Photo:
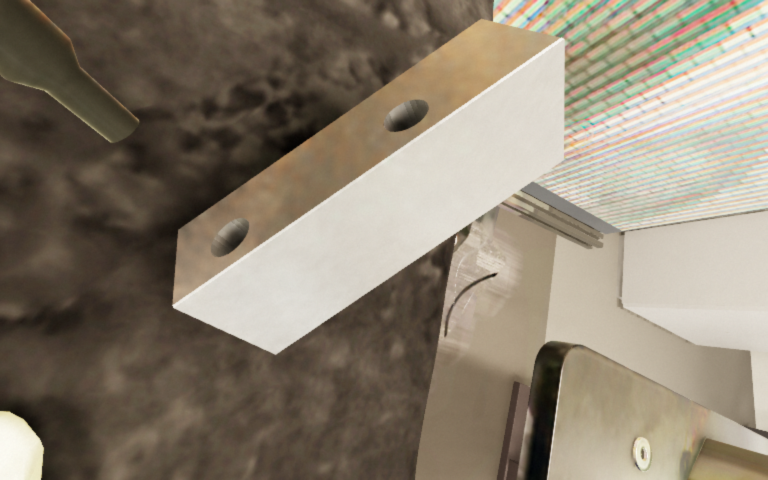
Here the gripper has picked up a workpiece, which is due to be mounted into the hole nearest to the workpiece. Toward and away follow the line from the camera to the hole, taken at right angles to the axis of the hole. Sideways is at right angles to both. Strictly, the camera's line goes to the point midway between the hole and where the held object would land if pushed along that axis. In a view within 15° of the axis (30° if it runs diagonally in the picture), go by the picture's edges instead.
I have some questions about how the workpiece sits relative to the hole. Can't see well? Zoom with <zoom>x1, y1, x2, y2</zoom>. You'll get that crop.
<zoom>0, 0, 370, 370</zoom>
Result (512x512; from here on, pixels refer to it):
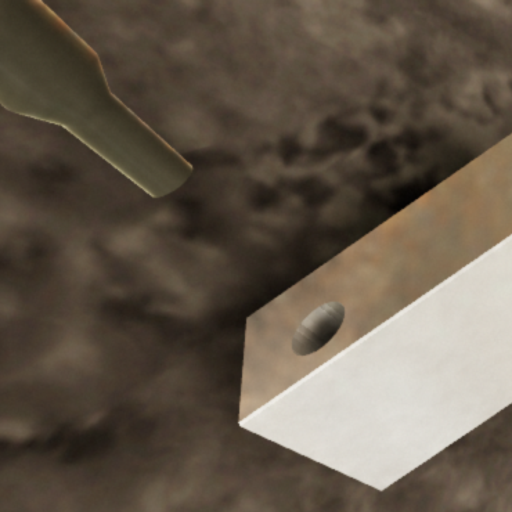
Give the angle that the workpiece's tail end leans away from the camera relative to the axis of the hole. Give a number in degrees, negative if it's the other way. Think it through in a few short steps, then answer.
If it were straight, the workpiece would be seen about 81° from end-on
It's seen about 72° from end-on
Its tail end leans 81 - 72 = 9° toward the camera, so its leading end points away from the camera
So: -9
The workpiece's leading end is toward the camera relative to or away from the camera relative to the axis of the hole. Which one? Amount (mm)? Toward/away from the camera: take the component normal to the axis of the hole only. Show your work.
Leading end at [172, 180], hole at [318, 327]
Gap along the axis ≈ 27.1 mm
Pushed straight in, it lands at [328, 307]
Its miss has a component of 6.1 px away from the camera
Scale that way ≈ 2.98 px/mm
Offset = 6.1 / 2.98 = 2.0 mm
So: Away, 2.0 mm
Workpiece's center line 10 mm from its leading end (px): [86, 108]
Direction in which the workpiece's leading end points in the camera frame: [0.28, 0.51, 0.81]
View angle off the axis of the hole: 62°
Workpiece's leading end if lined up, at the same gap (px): [151, 202]
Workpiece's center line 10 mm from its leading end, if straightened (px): [82, 108]
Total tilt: 9°
